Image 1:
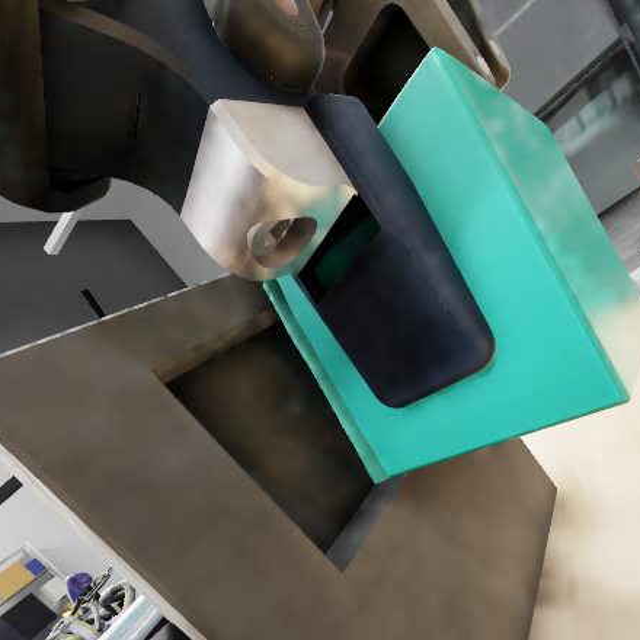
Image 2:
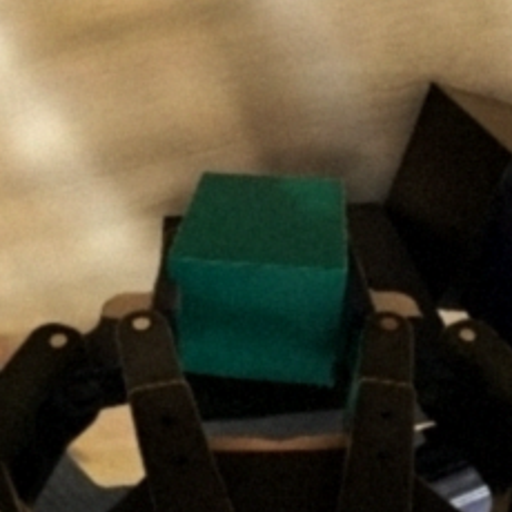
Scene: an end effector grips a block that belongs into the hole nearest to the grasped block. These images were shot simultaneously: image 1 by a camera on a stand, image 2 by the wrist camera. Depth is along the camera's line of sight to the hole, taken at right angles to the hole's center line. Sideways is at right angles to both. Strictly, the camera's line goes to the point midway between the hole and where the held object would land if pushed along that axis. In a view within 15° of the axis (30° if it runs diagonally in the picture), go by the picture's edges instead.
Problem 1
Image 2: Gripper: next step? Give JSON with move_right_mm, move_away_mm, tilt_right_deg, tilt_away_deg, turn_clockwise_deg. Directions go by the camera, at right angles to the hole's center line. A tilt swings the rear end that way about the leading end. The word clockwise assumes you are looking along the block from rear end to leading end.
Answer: {"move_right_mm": 19.5, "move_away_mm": 3.8, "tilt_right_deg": -1, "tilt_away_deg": 0, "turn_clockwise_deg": -13}
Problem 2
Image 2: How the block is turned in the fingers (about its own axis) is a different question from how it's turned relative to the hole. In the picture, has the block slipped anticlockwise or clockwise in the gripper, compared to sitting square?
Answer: clockwise
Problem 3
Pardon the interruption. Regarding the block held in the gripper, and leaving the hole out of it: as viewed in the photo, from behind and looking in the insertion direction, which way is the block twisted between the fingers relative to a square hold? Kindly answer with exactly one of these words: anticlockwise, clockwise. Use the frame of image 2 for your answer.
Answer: clockwise
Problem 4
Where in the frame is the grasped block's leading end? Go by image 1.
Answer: (383, 360)
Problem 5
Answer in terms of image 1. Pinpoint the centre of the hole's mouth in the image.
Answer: (332, 404)
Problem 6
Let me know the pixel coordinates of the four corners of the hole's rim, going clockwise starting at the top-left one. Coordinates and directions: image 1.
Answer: (149, 369), (327, 280), (438, 424), (340, 577)
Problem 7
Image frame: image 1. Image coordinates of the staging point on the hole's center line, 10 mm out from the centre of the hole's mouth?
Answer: (361, 385)
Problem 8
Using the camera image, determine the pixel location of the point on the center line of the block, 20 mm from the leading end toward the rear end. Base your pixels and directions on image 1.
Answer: (446, 315)
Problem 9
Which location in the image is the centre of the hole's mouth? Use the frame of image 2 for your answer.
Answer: (323, 329)
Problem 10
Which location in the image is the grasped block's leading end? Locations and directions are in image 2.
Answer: (264, 330)
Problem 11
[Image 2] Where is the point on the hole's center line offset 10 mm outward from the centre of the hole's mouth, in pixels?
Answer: (326, 307)
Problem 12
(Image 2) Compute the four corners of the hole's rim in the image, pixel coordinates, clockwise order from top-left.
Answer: (246, 289), (372, 278), (411, 371), (260, 390)
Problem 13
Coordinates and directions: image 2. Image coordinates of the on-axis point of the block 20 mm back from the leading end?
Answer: (265, 285)
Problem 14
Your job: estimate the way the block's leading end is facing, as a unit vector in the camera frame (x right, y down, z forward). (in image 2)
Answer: [0.01, 0.87, 0.49]
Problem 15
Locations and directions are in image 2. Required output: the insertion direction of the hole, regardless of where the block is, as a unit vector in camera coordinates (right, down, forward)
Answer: [0.02, 0.87, 0.50]
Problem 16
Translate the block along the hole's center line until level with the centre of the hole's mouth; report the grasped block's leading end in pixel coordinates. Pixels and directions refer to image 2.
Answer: (264, 334)
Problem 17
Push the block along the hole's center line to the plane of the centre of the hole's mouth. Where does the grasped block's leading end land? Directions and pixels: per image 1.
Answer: (378, 363)
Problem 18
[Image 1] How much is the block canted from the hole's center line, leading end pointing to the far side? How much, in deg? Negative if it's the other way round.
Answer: 1
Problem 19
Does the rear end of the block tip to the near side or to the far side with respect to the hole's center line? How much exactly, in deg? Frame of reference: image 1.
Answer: 1° to the near side
